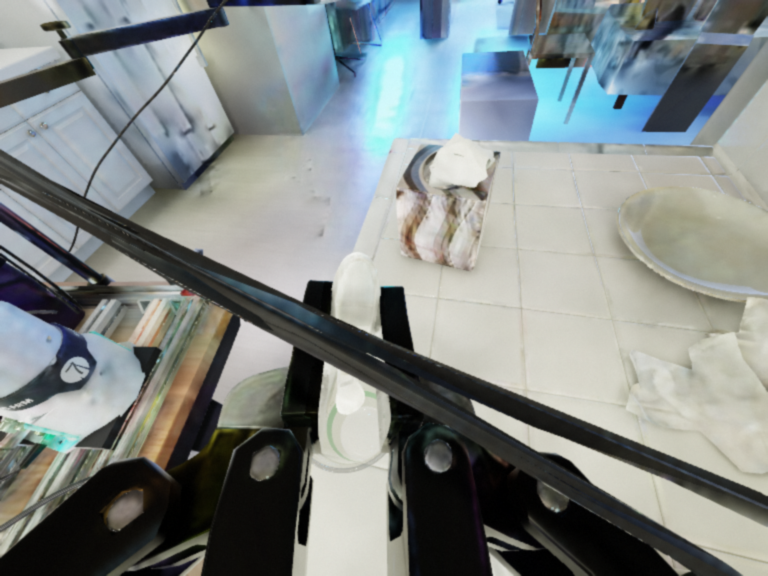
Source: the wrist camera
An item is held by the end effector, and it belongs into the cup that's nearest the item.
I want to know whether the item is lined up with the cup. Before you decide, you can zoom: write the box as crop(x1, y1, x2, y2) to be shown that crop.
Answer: crop(220, 216, 580, 576)
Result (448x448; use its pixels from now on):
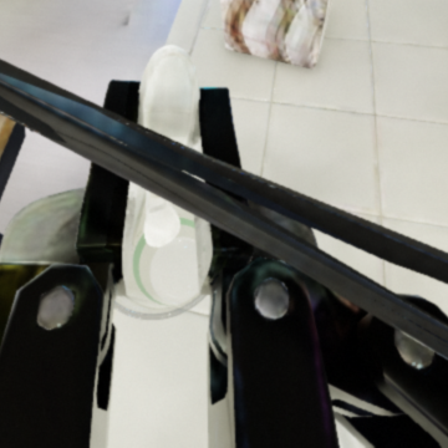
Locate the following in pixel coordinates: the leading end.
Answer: (155, 245)
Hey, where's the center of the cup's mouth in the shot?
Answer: (157, 235)
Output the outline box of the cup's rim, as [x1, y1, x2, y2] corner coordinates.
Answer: [90, 172, 225, 314]
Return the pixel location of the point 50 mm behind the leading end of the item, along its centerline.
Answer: (157, 218)
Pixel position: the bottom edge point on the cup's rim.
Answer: (152, 314)
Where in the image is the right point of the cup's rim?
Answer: (225, 233)
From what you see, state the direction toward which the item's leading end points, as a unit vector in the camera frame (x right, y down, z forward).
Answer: [-0.13, 0.56, 0.82]
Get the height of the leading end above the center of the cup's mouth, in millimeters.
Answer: 49.6 mm
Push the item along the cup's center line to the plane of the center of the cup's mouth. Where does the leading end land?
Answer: (170, 266)
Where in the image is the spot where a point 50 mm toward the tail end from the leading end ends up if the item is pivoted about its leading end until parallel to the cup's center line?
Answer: (131, 214)
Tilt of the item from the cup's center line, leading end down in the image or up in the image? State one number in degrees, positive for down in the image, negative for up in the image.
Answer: -2
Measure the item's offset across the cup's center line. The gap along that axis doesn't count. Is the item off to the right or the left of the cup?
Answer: It's off to the right.
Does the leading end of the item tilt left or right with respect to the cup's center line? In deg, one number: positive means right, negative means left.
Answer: -12
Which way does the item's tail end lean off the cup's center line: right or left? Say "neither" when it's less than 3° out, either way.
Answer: Right
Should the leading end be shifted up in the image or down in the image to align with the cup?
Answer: Up
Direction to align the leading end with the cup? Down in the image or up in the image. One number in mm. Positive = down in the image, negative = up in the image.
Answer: -18.8
